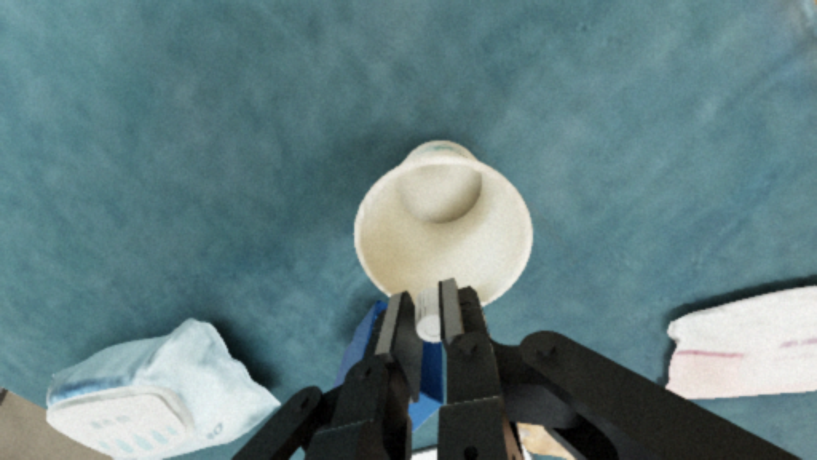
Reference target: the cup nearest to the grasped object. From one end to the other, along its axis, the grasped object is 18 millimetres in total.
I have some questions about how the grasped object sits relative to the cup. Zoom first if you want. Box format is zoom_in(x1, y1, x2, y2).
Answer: zoom_in(200, 50, 610, 460)
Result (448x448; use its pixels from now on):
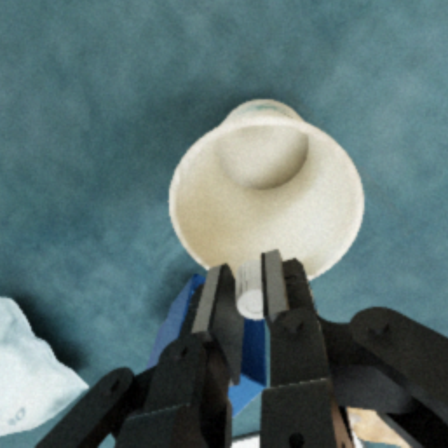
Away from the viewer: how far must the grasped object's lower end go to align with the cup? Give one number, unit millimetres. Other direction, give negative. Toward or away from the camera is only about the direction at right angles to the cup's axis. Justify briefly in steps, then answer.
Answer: Leading end at (254, 274), cup at (263, 213)
Gap along the axis ≈ 3.0 mm
Pushed straight in, it lands at (254, 269)
Its miss has a component of 56.2 px away from the viewer
Scale that way ≈ 2.13 px/mm
Offset = 56.2 / 2.13 = 26.4 mm
=> -26.4
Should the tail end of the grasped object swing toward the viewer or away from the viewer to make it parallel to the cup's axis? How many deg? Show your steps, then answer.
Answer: If it were straight, the grasped object would be seen about 38° from end-on
It's seen about 38° from end-on
Its tail end leans 38 - 38 = 0°
=> 0 degrees
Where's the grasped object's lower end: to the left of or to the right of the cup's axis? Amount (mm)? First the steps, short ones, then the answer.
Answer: Leading end at (254, 274), cup at (263, 213)
Gap along the axis ≈ 3.0 mm
Pushed straight in, it lands at (254, 269)
Its miss has a component of 10.6 px to the left
Scale that way ≈ 2.52 px/mm
Offset = 10.6 / 2.52 = 4.2 mm
=> left, 4.2 mm
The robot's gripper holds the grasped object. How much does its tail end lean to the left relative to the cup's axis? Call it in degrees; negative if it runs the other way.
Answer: -2
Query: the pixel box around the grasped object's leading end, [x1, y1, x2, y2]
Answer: [236, 259, 273, 289]
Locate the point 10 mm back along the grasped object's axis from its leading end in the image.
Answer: (255, 290)
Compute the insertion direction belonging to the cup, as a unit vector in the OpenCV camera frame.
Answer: [0.07, -0.42, 0.91]
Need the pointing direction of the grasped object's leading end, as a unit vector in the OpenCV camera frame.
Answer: [0.04, -0.41, 0.91]
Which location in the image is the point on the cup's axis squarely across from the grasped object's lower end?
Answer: (264, 217)
